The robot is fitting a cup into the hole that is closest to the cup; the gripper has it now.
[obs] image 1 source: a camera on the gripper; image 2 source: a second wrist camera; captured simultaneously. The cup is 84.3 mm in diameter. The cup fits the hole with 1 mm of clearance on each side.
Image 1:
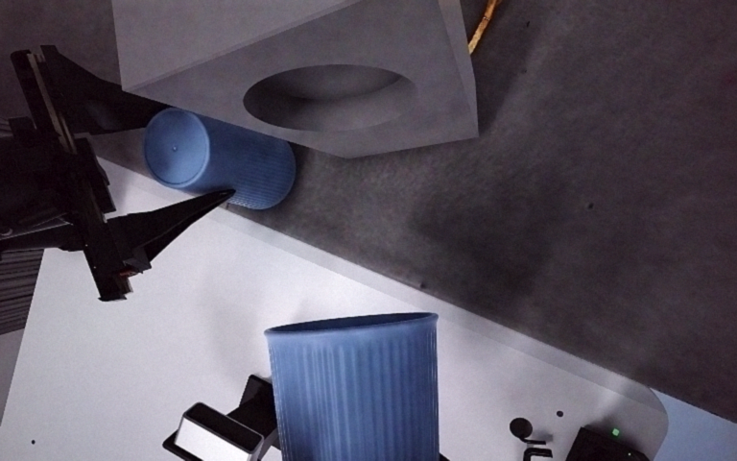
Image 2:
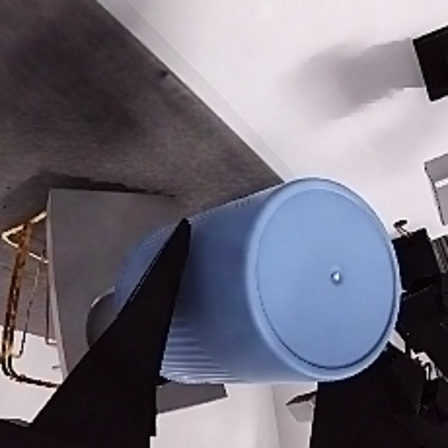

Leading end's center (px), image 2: (194, 302)
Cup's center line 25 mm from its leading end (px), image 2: (214, 298)
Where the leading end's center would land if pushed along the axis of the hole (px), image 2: (137, 344)
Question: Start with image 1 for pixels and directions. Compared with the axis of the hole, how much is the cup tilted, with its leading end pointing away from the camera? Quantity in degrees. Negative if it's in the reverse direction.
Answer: 15
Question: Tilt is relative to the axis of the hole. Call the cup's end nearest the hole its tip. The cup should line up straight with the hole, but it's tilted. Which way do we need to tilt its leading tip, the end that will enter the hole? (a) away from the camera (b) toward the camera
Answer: b
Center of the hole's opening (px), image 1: (334, 107)
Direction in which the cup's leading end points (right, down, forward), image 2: [-0.52, 0.29, 0.80]
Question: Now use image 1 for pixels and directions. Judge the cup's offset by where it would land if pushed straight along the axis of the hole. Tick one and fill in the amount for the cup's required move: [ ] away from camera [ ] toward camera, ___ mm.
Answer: Away from camera, 9 mm
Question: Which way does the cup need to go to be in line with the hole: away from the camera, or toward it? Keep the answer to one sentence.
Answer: It needs to go away from the camera.
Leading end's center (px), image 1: (352, 320)
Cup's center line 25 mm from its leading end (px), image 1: (356, 374)
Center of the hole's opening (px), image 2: (140, 334)
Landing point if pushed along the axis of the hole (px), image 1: (334, 100)
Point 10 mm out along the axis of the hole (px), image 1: (335, 126)
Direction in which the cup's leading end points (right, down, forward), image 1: [-0.09, -0.97, 0.22]
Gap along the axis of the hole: 108 mm
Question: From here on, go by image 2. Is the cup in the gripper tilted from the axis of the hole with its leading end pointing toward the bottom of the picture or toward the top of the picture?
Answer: Up
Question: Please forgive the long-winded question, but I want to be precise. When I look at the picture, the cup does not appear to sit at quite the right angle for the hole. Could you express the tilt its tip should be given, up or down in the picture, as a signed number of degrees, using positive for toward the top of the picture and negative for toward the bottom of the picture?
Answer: -15°
